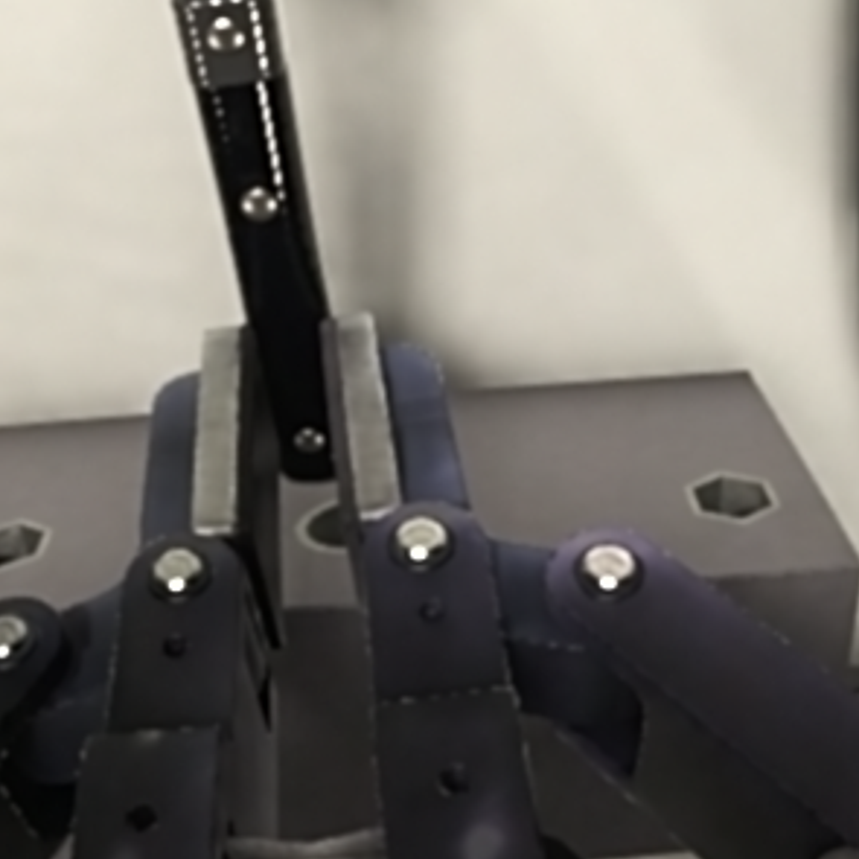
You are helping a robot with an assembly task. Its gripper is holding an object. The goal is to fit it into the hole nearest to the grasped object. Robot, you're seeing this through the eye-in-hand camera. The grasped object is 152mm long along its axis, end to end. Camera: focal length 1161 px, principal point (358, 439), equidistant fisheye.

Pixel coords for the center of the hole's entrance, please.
(361, 524)
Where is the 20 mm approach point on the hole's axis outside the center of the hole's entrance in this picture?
(348, 409)
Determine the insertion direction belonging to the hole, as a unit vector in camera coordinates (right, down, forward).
[0.10, 0.88, 0.46]
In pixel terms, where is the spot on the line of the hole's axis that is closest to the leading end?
(354, 459)
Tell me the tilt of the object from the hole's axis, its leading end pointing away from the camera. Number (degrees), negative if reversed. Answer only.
19
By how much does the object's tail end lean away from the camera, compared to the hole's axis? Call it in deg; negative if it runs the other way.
-19
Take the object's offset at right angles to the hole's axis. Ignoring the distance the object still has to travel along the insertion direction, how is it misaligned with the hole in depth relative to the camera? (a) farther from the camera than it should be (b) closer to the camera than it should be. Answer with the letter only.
b
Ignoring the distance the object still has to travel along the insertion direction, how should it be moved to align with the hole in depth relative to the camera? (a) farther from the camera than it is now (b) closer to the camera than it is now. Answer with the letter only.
a
